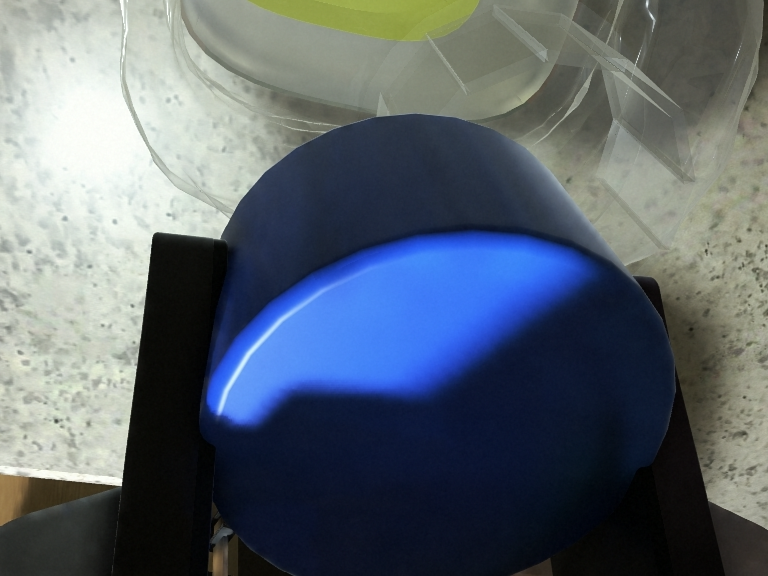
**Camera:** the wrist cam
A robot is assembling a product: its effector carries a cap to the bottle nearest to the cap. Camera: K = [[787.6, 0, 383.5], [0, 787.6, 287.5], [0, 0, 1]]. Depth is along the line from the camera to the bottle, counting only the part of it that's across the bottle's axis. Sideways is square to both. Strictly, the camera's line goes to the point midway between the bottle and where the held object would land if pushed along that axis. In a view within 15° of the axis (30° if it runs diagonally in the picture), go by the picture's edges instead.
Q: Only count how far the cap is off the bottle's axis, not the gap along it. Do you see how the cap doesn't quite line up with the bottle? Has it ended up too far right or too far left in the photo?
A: It's ended up too far left.

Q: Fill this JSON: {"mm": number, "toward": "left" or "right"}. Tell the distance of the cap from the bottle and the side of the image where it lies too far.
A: {"mm": 19, "toward": "left"}
